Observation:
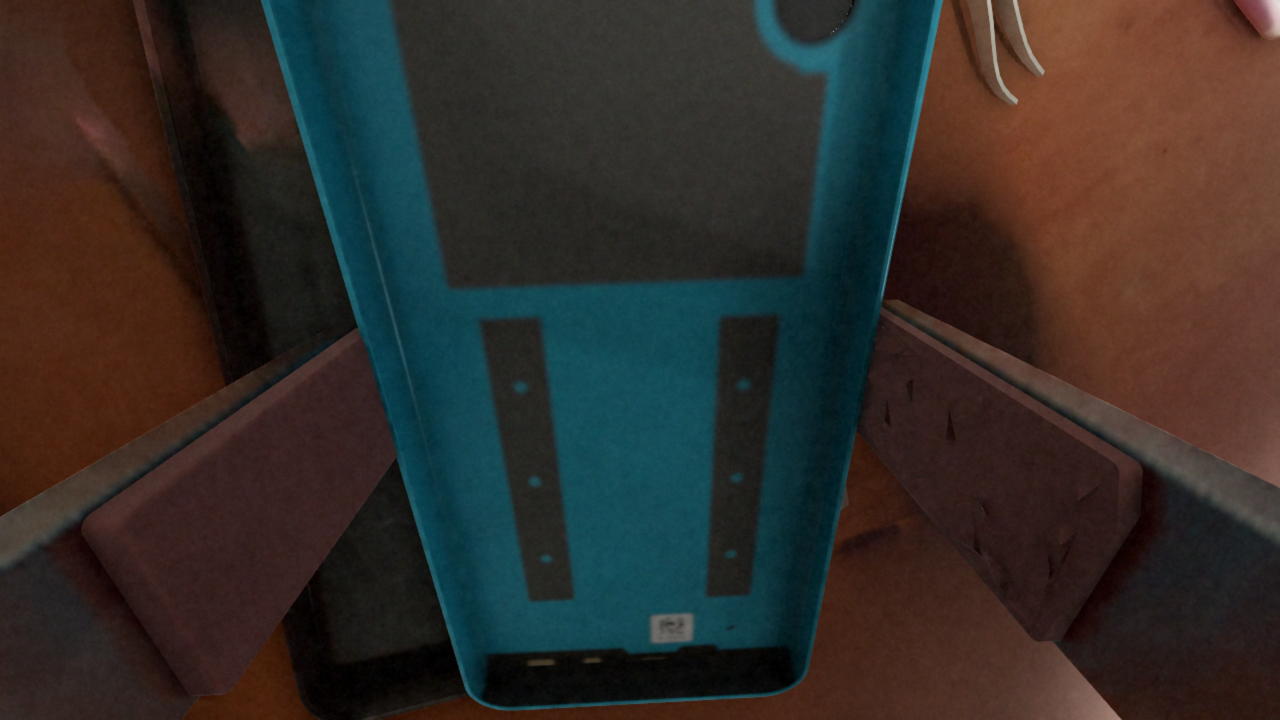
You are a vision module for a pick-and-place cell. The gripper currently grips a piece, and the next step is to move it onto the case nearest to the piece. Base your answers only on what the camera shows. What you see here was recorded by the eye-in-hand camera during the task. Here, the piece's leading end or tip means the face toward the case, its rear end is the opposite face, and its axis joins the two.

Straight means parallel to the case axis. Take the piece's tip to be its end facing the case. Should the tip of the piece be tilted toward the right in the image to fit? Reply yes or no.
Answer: no

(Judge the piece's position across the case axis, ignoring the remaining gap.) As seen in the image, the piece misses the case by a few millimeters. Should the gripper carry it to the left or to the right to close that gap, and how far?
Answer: To the left, 31.6 mm

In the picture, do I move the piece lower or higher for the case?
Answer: Move it lower in the picture.

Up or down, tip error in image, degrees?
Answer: Up 14°
